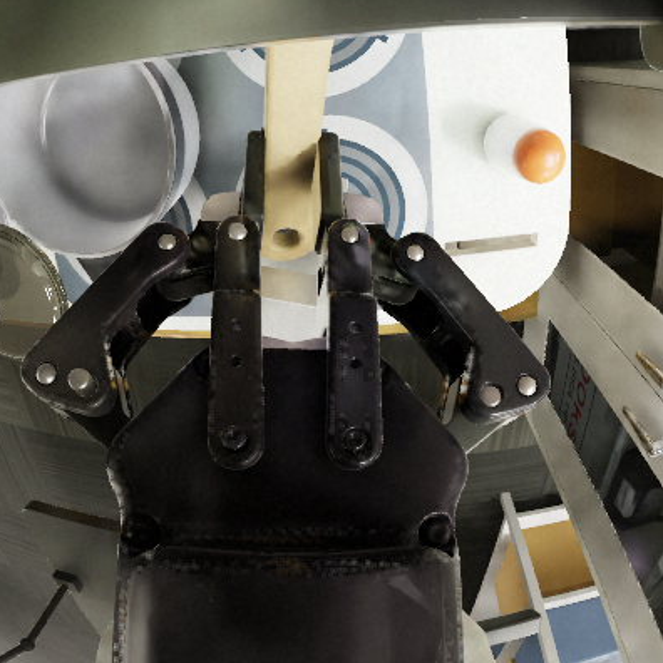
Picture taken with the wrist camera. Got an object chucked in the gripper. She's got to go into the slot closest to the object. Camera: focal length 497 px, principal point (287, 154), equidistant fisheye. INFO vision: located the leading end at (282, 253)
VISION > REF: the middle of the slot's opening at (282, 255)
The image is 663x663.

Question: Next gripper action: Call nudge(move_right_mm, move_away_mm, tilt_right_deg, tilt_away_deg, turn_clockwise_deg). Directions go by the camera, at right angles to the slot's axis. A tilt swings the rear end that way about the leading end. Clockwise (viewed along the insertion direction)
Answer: nudge(-0.2, -0.7, 1, 0, 16)

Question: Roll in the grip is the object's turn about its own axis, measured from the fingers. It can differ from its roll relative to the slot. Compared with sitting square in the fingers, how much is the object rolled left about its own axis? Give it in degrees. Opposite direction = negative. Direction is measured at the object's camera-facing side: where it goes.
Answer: -7

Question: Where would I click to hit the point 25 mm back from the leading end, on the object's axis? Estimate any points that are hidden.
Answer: (285, 212)

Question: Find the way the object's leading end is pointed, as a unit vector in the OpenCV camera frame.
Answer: [-0.05, 0.78, 0.63]

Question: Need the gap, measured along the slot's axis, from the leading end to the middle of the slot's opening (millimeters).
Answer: 0.4

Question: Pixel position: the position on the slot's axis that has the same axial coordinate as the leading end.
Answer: (282, 254)

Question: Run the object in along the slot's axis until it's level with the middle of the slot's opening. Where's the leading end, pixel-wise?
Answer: (282, 254)
